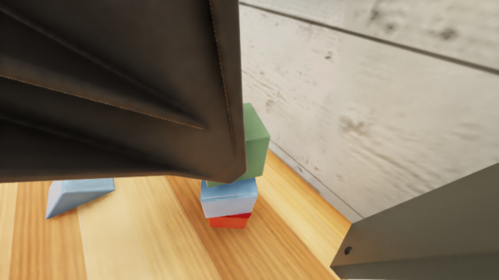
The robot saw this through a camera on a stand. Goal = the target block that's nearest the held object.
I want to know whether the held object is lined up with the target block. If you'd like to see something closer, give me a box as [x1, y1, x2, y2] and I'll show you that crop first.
[190, 120, 290, 220]
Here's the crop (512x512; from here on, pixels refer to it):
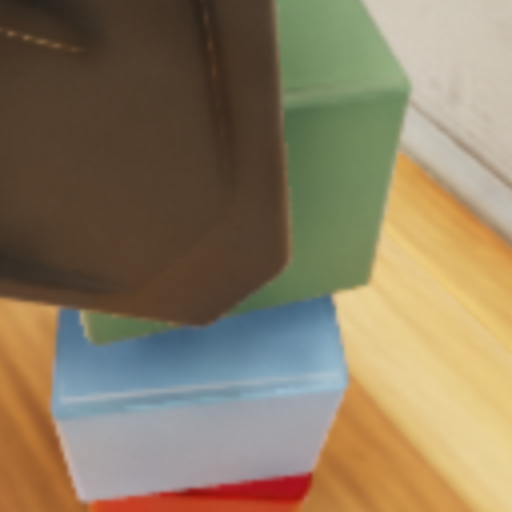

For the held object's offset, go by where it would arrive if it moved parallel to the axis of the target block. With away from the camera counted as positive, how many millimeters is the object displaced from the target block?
6.3 mm

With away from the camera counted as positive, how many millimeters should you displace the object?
-6.3 mm

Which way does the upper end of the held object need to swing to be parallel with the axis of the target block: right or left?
right

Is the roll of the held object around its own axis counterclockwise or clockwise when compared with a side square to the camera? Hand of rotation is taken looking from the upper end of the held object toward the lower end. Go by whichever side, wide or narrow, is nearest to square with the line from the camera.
counterclockwise

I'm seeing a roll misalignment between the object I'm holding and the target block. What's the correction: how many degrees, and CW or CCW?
7° CW

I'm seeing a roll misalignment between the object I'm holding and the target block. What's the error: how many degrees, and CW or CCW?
7° CCW

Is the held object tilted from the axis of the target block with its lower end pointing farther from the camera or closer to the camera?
closer

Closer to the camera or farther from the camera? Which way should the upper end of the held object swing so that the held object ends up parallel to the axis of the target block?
closer

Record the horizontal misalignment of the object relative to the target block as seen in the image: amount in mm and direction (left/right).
1.1 mm right

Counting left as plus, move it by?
1.1 mm

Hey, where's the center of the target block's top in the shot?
(197, 266)

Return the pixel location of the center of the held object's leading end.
(210, 210)

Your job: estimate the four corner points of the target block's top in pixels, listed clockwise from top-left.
(66, 167), (309, 158), (353, 384), (45, 415)

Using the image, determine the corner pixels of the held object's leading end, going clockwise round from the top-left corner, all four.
(69, 142), (297, 107), (374, 290), (88, 353)

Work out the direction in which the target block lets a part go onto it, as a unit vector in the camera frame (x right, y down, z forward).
[-0.12, 0.68, 0.72]

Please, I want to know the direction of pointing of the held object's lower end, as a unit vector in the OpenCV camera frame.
[-0.06, 0.74, 0.67]

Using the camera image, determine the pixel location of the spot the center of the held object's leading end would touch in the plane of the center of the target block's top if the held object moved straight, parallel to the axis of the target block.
(209, 219)

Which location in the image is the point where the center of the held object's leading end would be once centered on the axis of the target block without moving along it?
(198, 257)
